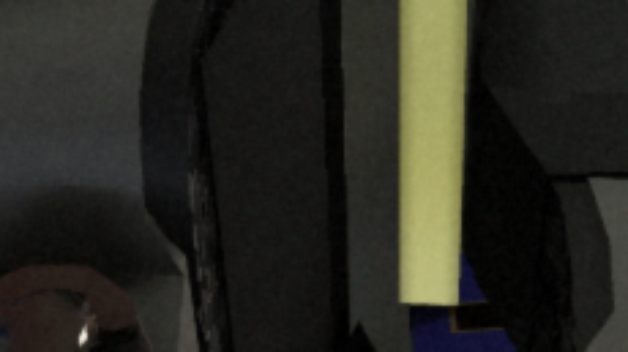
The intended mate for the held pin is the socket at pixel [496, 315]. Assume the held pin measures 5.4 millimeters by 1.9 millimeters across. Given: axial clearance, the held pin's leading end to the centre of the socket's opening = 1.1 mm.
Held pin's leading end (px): (429, 296)
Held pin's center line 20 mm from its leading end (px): (431, 133)
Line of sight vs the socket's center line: 56°
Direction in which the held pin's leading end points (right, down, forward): [0.01, 0.82, 0.57]
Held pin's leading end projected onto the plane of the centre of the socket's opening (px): (430, 306)
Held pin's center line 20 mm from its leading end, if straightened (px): (419, 105)
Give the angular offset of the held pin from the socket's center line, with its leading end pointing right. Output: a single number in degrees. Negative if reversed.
-3
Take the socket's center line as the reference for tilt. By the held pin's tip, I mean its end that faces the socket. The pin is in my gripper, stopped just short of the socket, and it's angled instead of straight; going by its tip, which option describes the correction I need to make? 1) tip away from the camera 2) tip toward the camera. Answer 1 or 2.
2
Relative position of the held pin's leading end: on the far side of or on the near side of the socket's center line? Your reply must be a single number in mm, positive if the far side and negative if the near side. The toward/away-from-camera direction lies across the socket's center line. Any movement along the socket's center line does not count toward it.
1.7
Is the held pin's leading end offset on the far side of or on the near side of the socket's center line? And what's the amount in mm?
1.7 mm to the far side
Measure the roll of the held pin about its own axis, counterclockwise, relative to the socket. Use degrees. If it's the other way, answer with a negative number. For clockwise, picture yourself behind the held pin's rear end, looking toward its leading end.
-5
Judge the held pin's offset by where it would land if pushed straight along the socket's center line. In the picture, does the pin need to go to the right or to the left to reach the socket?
It needs to go to the right.
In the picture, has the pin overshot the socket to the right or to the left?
It has overshot to the left.
